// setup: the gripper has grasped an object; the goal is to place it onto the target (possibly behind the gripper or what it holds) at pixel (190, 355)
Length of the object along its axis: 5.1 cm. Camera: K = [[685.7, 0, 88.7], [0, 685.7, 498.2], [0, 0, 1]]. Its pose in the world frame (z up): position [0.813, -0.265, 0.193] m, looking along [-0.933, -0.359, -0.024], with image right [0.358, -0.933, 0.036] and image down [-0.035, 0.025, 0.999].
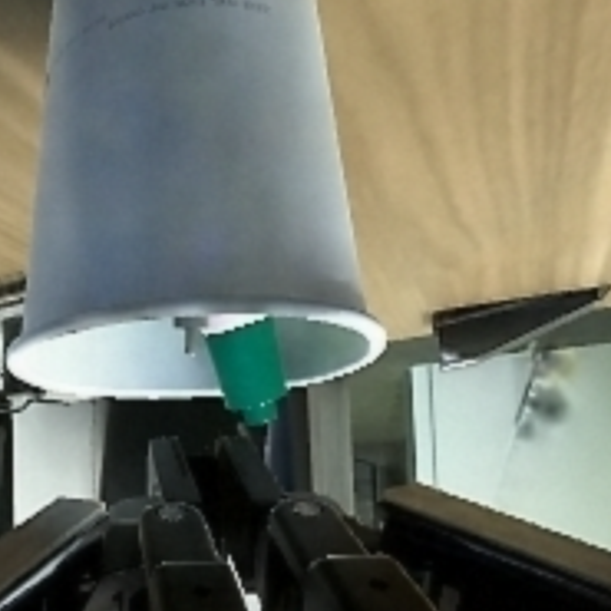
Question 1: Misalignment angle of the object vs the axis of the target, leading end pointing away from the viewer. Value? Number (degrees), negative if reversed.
+3
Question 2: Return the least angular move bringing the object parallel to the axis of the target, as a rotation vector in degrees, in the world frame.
[1, -3, 0]
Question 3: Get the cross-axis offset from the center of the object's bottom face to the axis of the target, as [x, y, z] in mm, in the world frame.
[-2.6, -1.7, 0.0]
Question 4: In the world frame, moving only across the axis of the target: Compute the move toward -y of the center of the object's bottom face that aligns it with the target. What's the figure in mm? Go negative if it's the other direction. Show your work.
Move to the right ≈ 0.1 mm, along [0.50, -0.87, 0.00]
Move away from the viewer ≈ 3.1 mm, along [-0.87, -0.50, 0.00]
y: 0.1 × -0.87 + 3.1 × -0.5 = -1.6 mm
Answer: +1.6
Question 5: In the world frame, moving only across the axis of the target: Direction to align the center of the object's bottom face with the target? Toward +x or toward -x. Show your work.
Move to the right ≈ 0.1 mm, along [0.50, -0.87, 0.00]
Move away from the viewer ≈ 3.1 mm, along [-0.87, -0.50, 0.00]
x: 0.1 × 0.5 + 3.1 × -0.87 = -2.6 mm
Answer: -x
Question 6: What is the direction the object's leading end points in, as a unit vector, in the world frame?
[-0.05, -0.02, -1.00]
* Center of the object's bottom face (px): (194, 460)
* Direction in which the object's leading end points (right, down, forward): [-0.03, -1.00, 0.07]
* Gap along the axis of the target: 26.4 mm
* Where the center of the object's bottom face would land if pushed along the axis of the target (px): (190, 352)
